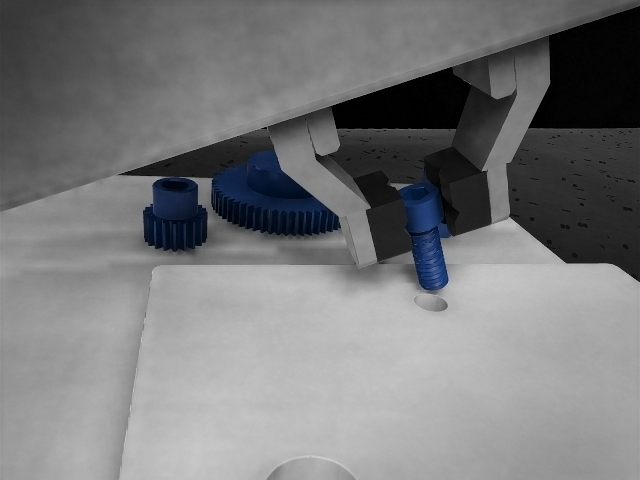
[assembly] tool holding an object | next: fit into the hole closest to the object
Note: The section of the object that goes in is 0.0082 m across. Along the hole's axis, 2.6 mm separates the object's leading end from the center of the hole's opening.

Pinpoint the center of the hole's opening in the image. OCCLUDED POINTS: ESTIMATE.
(431, 301)
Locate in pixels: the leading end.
(434, 281)
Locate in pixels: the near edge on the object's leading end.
(433, 290)
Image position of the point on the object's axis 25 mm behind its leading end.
(416, 205)
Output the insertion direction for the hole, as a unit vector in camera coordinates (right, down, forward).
[-0.10, 0.90, 0.42]
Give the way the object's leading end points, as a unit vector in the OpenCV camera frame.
[0.28, 0.84, 0.47]
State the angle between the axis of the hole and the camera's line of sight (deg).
60 deg
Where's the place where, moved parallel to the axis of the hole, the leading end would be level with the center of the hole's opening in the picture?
(432, 289)
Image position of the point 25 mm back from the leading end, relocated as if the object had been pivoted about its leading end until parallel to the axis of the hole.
(451, 199)
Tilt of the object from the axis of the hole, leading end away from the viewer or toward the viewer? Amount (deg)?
Away, 10 deg
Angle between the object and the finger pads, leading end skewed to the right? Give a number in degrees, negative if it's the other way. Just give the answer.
1
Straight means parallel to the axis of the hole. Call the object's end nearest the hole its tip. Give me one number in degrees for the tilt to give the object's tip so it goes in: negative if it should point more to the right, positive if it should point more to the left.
+20°
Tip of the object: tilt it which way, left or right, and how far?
20° to the left
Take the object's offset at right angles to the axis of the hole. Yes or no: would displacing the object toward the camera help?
Yes
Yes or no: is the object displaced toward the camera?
No
